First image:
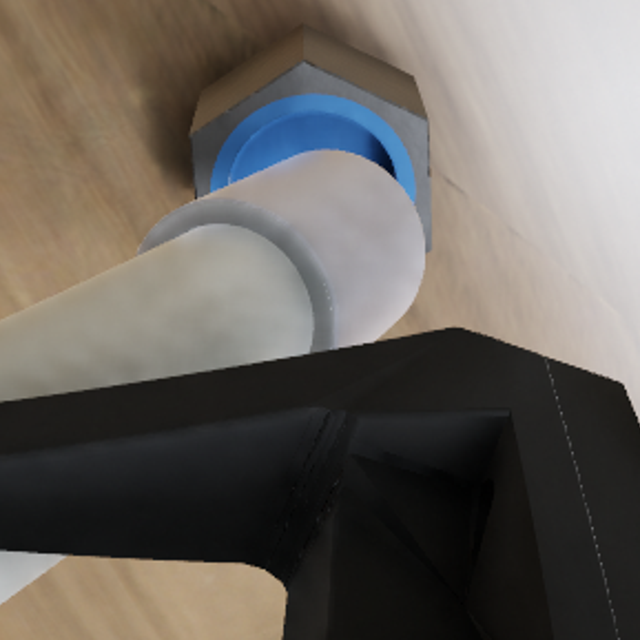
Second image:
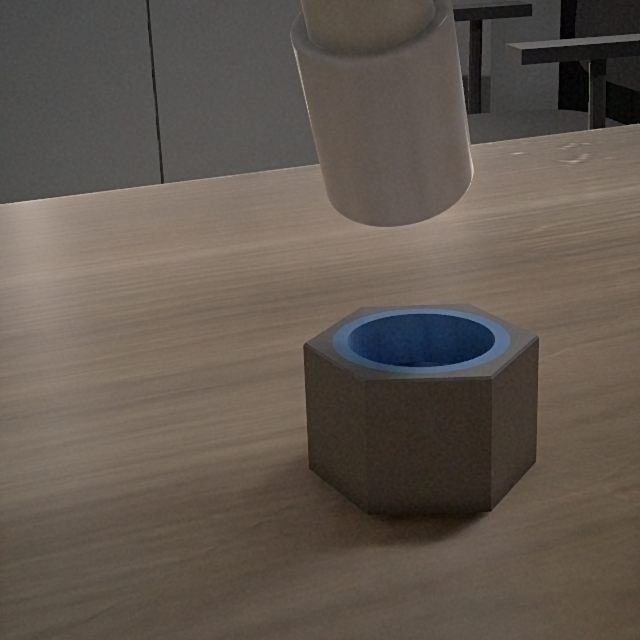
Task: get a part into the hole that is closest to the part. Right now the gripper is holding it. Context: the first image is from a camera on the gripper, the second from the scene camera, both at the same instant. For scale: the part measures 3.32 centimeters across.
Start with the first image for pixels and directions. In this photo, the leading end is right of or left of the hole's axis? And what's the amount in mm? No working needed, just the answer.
right, 3.7 mm
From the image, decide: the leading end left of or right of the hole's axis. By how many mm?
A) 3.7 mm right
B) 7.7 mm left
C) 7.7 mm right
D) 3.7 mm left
A
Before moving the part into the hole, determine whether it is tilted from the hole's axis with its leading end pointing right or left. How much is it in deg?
right, 22 degrees
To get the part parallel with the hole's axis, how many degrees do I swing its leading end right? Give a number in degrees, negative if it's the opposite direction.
-22
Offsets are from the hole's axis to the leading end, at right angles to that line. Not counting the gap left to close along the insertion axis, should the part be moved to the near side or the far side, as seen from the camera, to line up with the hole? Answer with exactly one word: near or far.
far
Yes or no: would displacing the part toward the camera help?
No
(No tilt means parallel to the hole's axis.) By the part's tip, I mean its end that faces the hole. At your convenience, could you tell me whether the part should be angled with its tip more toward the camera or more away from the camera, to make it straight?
Toward
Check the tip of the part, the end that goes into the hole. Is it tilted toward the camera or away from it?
Away from it
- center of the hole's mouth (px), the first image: (312, 194)
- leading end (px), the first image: (334, 245)
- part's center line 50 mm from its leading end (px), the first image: (200, 332)
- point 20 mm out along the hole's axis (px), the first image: (313, 232)
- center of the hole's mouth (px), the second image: (420, 338)
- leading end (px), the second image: (400, 183)
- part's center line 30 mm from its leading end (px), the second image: (379, 68)
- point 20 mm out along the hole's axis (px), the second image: (419, 256)
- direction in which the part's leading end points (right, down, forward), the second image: [0.19, 0.72, 0.66]
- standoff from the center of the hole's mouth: 36.2 mm
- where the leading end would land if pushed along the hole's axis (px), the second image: (402, 333)
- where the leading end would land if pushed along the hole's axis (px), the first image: (330, 174)
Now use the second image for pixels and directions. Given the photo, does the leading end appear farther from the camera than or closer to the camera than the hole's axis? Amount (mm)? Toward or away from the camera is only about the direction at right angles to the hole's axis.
farther, 3.6 mm
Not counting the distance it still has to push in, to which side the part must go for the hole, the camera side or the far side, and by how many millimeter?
To the camera side, 3.6 mm.
